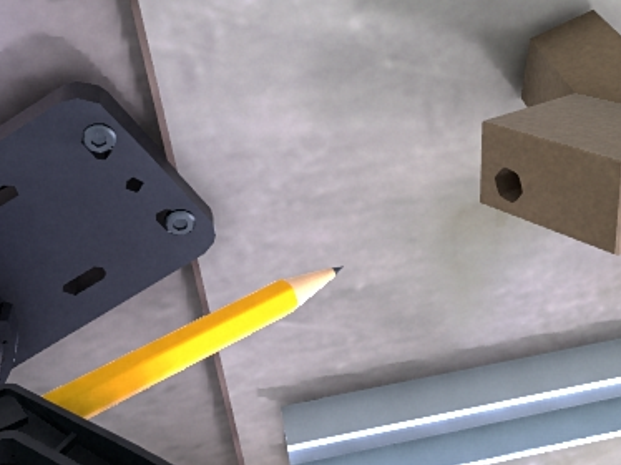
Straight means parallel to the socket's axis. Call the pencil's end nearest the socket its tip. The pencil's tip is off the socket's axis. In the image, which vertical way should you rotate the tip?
Down

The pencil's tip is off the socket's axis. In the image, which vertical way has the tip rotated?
Up

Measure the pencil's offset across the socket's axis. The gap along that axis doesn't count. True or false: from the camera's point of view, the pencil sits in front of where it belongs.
False

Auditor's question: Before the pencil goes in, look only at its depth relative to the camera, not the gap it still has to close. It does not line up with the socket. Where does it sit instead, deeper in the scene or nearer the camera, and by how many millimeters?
Deeper in the scene, 4.3 mm

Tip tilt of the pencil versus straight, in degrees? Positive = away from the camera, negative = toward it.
+2°

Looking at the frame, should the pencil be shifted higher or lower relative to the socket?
Higher

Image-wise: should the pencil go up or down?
Up

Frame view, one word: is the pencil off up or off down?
down
